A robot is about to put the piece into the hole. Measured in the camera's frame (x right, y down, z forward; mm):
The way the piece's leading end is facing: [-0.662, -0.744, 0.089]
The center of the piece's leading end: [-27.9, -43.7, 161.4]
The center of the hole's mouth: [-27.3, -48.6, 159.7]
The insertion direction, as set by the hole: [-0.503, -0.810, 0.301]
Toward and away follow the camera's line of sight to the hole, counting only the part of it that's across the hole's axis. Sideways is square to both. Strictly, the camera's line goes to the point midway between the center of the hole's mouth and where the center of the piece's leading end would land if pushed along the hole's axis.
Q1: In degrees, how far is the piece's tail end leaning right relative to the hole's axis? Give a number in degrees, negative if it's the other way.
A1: 10
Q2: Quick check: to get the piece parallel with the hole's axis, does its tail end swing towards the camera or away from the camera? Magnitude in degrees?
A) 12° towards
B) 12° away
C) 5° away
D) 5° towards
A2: A
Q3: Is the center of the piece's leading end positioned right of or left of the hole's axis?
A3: left
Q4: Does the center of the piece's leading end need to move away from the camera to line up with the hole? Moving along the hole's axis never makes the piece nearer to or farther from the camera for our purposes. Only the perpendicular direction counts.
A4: no
